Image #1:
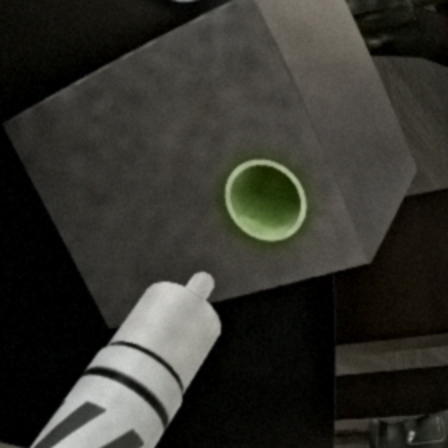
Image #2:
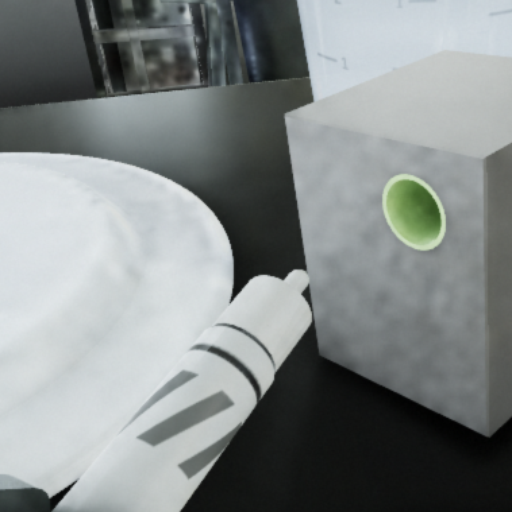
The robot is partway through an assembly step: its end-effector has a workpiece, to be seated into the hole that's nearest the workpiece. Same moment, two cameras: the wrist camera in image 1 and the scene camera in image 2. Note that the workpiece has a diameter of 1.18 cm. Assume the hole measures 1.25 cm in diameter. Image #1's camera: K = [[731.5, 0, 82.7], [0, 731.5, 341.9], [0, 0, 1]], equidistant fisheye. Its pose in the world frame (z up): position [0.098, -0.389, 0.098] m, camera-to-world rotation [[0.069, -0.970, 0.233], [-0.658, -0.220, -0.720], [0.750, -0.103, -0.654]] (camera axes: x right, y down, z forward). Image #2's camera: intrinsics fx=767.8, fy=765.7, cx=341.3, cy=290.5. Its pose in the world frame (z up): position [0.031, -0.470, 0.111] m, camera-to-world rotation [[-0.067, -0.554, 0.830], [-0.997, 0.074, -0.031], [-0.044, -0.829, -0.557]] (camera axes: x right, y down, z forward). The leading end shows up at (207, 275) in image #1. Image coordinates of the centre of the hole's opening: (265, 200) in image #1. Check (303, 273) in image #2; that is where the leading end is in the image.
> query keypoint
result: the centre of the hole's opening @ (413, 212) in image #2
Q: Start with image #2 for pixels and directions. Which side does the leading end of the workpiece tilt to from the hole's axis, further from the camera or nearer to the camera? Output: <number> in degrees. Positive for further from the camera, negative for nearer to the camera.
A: 6
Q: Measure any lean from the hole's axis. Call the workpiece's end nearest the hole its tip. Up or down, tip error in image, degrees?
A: Up 17°
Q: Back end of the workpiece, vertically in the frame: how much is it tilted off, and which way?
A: 17°, down
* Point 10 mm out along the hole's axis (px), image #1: (243, 222)
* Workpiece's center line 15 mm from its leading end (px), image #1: (154, 357)
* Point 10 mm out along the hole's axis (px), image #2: (375, 234)
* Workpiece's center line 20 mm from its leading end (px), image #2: (232, 364)
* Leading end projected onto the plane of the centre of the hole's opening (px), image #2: (417, 207)
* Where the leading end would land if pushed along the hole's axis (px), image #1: (274, 204)
